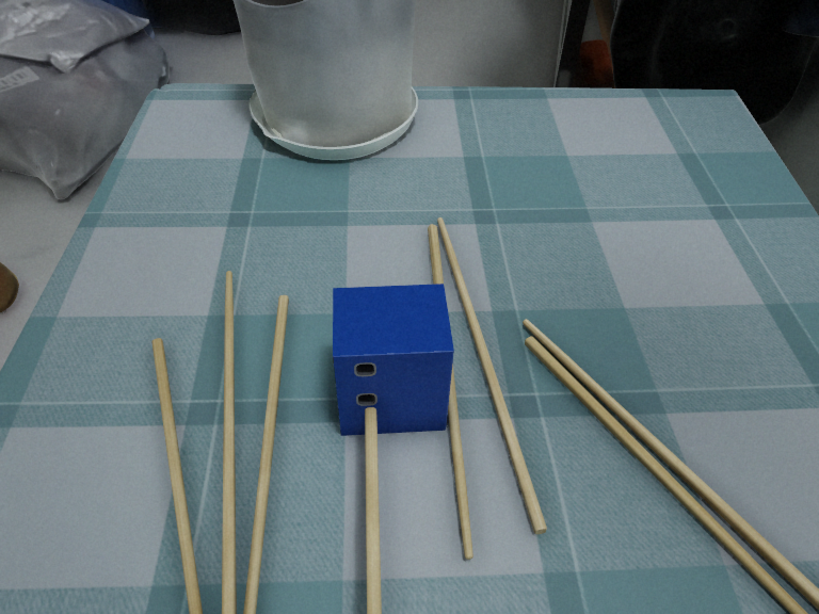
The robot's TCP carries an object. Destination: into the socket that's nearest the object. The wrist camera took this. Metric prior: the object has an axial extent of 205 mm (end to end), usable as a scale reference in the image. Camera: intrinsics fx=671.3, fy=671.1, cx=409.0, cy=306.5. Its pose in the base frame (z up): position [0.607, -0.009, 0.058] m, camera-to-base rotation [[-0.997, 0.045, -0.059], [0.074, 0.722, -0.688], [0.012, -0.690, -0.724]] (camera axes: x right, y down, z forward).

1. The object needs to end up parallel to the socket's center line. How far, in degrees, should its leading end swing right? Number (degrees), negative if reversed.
-1
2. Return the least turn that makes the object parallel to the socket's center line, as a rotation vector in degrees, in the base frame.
[-7, 0, 1]
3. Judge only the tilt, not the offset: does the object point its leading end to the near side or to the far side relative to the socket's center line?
far side
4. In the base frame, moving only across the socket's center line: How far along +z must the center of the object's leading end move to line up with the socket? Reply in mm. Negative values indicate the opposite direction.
5
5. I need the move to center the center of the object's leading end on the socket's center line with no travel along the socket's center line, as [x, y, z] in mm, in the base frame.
[1.5, 0.0, 5.1]
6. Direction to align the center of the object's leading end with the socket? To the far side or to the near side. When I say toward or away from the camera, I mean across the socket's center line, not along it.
near side
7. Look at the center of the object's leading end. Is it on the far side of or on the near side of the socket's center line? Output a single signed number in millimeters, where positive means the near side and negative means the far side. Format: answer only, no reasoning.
-5
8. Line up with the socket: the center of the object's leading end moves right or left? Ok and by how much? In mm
2 mm left
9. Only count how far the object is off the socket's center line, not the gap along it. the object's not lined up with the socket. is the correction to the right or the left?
to the left
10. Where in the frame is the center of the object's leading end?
(370, 410)
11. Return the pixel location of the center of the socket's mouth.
(366, 399)
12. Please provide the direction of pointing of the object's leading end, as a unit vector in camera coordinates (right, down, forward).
[-0.06, -0.64, 0.77]
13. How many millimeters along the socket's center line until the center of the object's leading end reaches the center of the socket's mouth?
2 mm
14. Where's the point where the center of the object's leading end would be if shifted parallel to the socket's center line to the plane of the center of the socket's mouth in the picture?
(370, 406)
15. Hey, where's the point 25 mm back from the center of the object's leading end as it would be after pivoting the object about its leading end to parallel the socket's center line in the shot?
(372, 461)
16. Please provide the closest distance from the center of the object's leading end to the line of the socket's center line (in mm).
5
